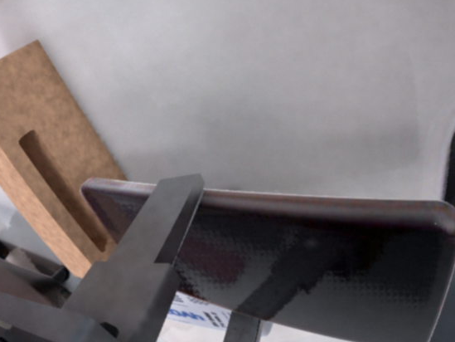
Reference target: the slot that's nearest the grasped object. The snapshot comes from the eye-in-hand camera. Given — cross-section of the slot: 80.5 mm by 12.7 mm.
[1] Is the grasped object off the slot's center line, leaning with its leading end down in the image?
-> no

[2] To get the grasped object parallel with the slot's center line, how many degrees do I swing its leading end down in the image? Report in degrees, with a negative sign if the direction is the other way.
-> 10

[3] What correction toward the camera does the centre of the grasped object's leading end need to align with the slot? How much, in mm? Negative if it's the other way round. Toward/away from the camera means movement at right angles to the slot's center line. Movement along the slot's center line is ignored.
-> 26.8

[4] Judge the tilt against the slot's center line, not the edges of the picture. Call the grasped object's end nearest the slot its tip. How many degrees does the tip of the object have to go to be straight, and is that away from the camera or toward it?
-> 3°, toward the camera

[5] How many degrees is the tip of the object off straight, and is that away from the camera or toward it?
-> 3°, away from the camera

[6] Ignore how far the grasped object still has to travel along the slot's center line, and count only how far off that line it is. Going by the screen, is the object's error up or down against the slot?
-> The error is down on the screen.

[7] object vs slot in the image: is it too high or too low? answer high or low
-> low

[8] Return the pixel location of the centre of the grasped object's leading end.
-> (114, 231)

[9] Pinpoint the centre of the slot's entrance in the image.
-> (68, 194)

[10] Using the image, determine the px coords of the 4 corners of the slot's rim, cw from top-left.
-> (16, 140), (33, 127), (114, 238), (102, 254)

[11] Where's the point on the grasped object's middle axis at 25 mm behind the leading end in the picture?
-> (141, 240)

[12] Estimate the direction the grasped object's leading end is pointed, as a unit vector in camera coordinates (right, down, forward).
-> [-0.69, 0.04, 0.72]

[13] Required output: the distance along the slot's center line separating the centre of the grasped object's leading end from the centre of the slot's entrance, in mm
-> 5.2

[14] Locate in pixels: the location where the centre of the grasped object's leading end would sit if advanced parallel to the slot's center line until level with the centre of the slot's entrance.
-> (108, 231)
